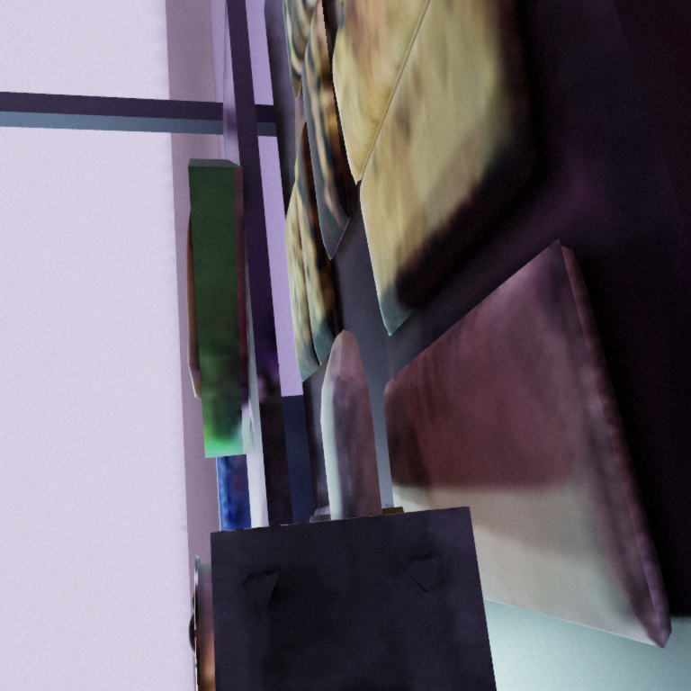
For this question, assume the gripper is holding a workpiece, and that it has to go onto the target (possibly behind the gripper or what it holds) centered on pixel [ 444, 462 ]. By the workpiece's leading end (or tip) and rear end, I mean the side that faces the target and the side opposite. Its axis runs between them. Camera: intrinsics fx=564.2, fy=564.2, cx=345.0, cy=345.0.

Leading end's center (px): (373, 468)
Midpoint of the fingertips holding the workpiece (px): (360, 549)
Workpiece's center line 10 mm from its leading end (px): (347, 470)
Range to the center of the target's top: 21.8 cm
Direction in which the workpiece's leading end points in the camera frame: [0.99, -0.10, -0.01]
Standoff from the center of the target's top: 25.1 mm
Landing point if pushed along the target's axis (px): (435, 461)

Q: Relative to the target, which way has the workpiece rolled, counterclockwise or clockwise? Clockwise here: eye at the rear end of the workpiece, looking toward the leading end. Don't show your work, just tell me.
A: Clockwise

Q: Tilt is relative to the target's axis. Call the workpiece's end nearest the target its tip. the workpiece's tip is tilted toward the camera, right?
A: yes

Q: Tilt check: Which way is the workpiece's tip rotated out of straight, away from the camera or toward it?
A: The tip is rotated 15° toward the camera.

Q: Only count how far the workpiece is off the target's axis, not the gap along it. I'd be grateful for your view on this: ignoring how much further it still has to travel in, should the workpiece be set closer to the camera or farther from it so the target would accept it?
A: closer

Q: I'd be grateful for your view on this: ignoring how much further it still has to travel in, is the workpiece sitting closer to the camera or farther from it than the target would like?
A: farther
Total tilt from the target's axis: 15°
